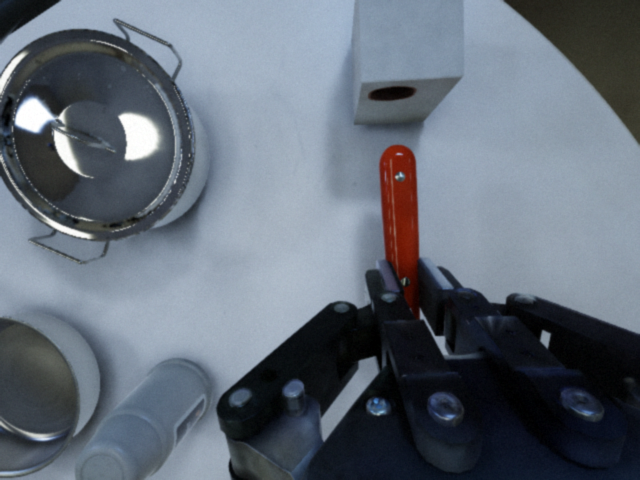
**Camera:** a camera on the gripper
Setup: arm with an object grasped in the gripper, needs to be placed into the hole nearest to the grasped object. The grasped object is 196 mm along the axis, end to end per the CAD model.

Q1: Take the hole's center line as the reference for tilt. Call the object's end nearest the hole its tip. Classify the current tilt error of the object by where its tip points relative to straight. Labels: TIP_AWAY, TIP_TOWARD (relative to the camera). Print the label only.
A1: TIP_AWAY

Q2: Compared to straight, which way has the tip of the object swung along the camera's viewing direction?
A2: Away from the camera

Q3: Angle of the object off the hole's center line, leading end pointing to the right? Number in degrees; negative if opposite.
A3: -1.5

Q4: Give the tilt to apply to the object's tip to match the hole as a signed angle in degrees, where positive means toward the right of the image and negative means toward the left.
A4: +1.5°

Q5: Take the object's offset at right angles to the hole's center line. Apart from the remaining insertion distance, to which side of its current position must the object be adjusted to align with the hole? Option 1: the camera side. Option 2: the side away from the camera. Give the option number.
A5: 1
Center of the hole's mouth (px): [391, 93]
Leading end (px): [396, 145]
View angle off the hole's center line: 69.8°
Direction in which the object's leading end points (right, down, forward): [-0.05, -1.00, -0.01]
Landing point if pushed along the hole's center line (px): [395, 98]
